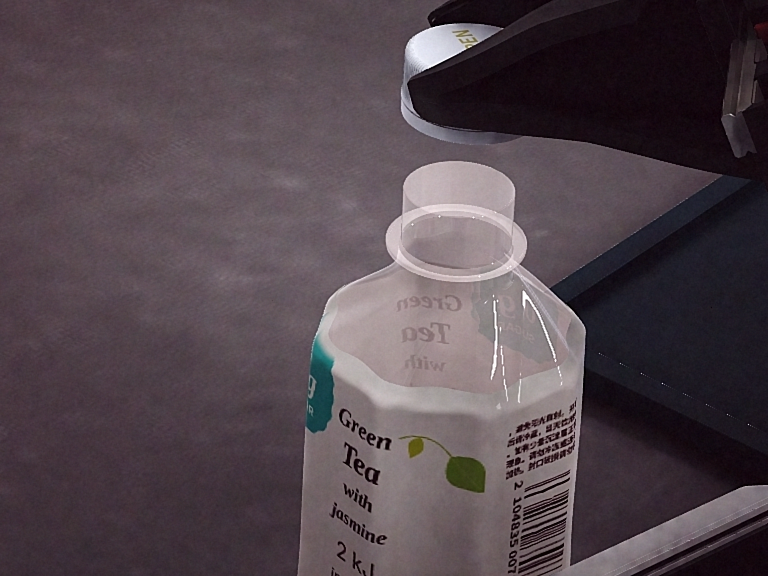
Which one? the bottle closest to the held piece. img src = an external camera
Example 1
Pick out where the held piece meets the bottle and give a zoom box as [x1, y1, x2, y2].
[360, 50, 580, 270]
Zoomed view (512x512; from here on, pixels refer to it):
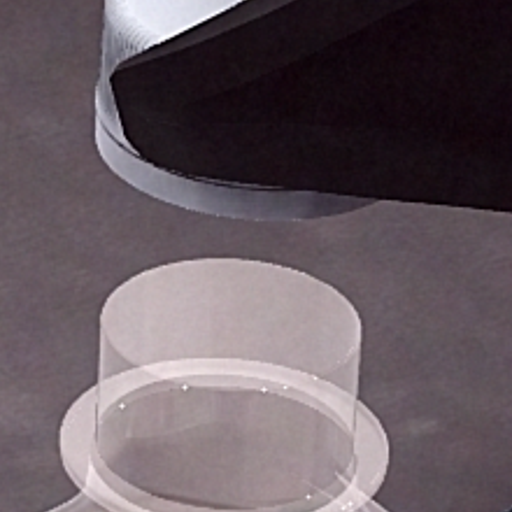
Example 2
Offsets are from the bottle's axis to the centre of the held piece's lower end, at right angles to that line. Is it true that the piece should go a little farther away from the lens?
No
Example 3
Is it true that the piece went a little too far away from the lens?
Yes
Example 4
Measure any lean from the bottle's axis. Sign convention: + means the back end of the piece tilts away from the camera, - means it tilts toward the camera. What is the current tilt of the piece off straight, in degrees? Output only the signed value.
+3
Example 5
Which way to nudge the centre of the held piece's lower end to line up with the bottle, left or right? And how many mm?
left, 1.2 mm
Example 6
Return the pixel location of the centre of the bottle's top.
(231, 321)
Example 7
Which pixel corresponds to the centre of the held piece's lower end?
(255, 148)
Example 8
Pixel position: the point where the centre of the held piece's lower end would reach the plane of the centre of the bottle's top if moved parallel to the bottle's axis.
(246, 285)
